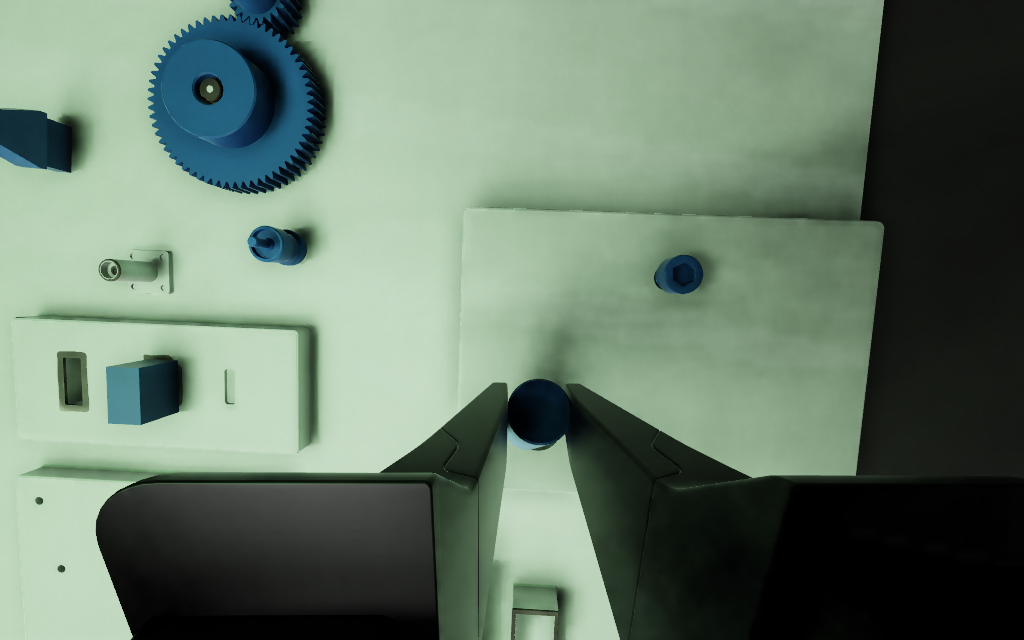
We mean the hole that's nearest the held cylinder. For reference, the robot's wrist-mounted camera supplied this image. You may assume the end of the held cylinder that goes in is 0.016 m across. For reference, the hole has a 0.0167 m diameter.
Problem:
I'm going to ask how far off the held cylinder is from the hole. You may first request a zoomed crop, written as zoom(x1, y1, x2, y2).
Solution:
zoom(390, 320, 680, 610)
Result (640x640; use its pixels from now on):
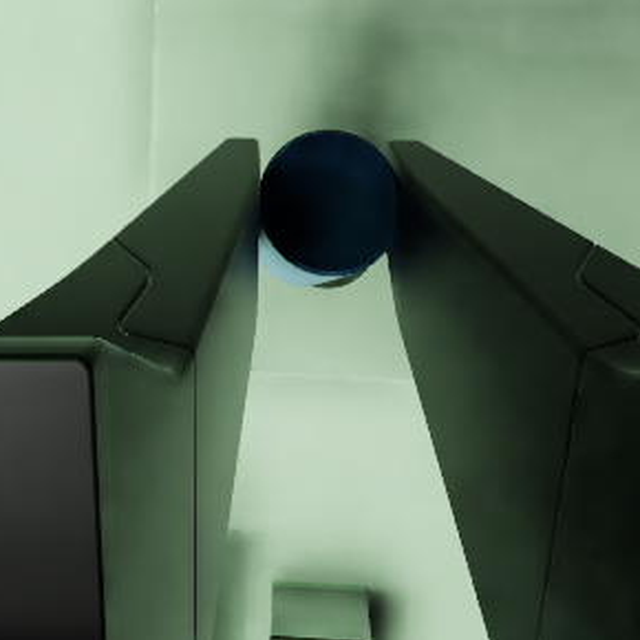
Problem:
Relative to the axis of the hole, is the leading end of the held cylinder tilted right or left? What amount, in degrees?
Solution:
Left, 5 degrees
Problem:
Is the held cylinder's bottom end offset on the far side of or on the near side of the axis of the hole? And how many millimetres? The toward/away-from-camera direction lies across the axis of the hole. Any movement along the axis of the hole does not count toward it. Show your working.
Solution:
Leading end at x=301, y=235, hole at x=327, y=240
Gap along the axis ≈ 5.1 mm
Pushed straight in, it lands at x=301, y=224
Its miss has a component of 16.8 px to the near side
Scale that way ≈ 5.72 px/mm
Offset = 16.8 / 5.72 = 2.9 mm
Answer: Near side, 2.9 mm
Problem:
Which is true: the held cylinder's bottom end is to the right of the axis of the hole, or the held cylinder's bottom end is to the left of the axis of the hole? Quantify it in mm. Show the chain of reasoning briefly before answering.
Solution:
Leading end at x=301, y=235, hole at x=327, y=240
Gap along the axis ≈ 5.1 mm
Pushed straight in, it lands at x=301, y=224
Its miss has a component of 24.9 px left
Scale that way ≈ 5.86 px/mm
Offset = 24.9 / 5.86 = 4.2 mm
Answer: Left, 4.2 mm
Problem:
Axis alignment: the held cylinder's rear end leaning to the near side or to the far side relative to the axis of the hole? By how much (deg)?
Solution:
Near side, 24 degrees
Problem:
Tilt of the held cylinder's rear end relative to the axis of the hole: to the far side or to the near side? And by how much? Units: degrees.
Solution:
Near side, 24 degrees
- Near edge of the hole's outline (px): x=324, y=191
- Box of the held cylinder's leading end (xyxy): [253, 186, 350, 286]
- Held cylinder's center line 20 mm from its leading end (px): x=310, y=223
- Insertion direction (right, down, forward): [0.03, -0.08, 1.00]
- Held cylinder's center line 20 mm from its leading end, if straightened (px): x=302, y=285
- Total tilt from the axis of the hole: 25 degrees
